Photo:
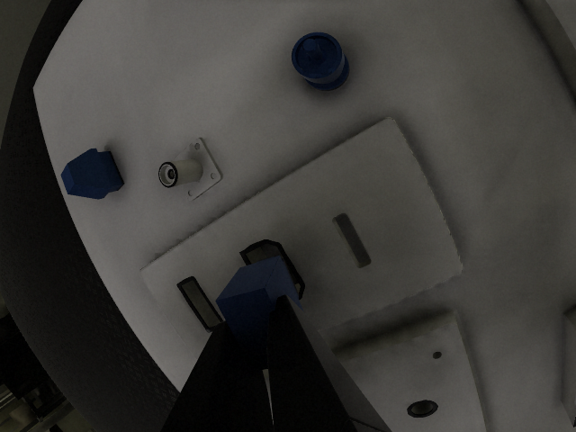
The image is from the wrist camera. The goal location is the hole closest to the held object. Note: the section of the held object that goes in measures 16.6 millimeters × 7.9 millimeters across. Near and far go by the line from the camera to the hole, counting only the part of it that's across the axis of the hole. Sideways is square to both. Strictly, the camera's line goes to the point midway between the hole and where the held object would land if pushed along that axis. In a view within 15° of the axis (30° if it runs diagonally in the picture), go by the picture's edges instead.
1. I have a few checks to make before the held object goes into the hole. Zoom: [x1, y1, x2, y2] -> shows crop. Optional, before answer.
[210, 180, 400, 370]
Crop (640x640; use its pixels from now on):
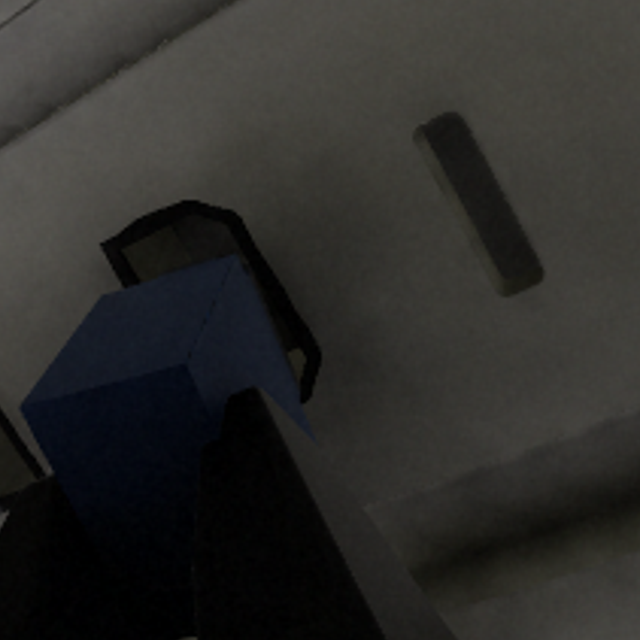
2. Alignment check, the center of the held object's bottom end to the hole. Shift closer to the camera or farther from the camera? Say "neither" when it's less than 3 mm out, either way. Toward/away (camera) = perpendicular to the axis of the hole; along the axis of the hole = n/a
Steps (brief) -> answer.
Leading end at (235, 340), hole at (216, 315)
Gap along the axis ≈ 5.0 mm
Pushed straight in, it lands at (253, 317)
Its miss has a component of 20.9 px closer to the camera
Scale that way ≈ 8.88 px/mm
Offset = 20.9 / 8.88 = 2.4 mm
So: neither
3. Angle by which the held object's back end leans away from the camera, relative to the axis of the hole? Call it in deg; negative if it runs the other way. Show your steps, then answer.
Leading end at (235, 340)
20 mm back along its center line: (188, 464)
If it were straight, that would be at (145, 460)
The difference has a component of 21.2 px closer to the camera
At about 10.27 px/mm, that's 21.2 / 10.27 = 2.1 mm
Its back end leans asin(2.1 / 20) = 6° that way, so its leading end points farther from the camera
So: -6
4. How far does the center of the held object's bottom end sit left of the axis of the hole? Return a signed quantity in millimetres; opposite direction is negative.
-2.8
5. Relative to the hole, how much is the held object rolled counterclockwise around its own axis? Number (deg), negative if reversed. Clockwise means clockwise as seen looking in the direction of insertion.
-10
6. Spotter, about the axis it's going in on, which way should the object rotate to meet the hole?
Counterclockwise
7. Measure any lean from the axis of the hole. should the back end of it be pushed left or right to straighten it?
left
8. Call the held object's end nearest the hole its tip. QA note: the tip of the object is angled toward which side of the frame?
Left
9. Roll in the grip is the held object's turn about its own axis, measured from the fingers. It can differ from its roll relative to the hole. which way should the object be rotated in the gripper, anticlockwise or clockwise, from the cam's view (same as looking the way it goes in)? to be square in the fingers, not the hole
anticlockwise
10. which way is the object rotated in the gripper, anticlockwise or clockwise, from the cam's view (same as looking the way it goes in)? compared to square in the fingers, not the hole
clockwise
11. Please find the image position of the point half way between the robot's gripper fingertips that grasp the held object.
(174, 476)
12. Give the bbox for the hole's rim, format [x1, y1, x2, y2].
[116, 201, 320, 417]
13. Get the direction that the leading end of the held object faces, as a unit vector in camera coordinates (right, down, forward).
[0.14, -0.23, 0.96]
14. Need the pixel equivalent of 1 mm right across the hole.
10.5
